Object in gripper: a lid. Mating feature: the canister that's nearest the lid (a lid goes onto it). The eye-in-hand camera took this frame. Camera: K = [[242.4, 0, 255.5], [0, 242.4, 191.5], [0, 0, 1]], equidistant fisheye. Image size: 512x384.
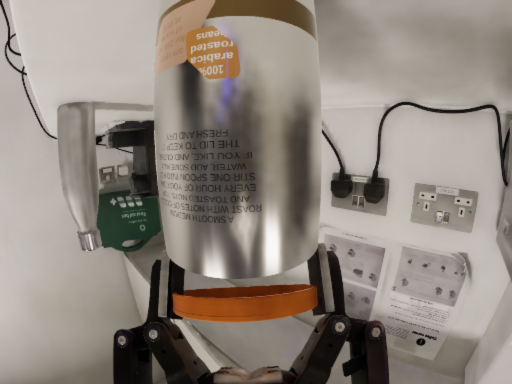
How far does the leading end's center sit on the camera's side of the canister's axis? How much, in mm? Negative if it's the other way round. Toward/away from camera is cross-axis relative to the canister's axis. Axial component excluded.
-1

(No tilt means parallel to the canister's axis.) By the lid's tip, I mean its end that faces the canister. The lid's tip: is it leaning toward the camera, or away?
away

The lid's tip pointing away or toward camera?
away

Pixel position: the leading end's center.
[244, 290]

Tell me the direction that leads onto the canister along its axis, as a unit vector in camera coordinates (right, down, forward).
[-0.02, -0.98, -0.21]

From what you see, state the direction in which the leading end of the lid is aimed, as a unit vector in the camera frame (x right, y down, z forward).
[-0.06, -0.94, 0.32]

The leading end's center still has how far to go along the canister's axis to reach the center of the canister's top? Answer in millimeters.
31 mm

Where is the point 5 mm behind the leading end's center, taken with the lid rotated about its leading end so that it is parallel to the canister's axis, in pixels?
[245, 297]
